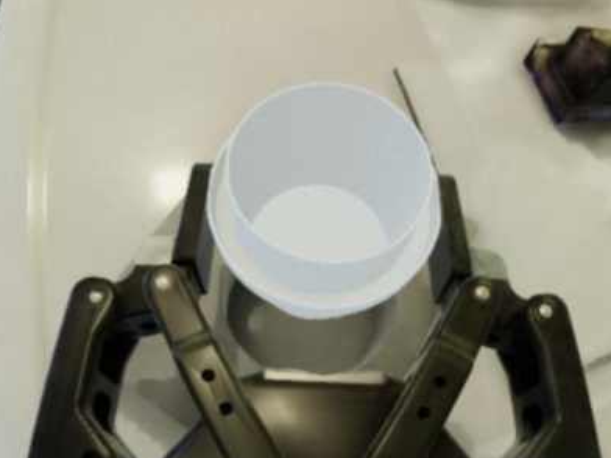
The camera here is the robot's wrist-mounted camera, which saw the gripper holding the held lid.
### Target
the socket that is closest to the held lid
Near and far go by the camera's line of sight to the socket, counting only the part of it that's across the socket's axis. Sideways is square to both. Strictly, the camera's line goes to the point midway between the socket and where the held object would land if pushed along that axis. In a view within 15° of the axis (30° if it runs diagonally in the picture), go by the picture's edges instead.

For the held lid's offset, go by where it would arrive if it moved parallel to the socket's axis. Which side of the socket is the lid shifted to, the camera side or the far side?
The far side, 18 mm.
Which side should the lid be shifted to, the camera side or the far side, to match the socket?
The camera side, 18 mm.
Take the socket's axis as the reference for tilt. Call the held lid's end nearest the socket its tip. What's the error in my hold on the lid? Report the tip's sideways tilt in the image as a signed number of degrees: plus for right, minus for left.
4°
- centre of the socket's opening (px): [311, 294]
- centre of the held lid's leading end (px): [317, 247]
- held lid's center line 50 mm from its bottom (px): [326, 188]
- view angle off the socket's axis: 16°
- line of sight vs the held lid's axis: 21°
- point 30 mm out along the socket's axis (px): [321, 270]
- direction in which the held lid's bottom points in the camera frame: [-0.06, 0.50, 0.87]
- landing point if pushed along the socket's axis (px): [316, 250]
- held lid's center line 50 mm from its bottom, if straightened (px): [338, 190]
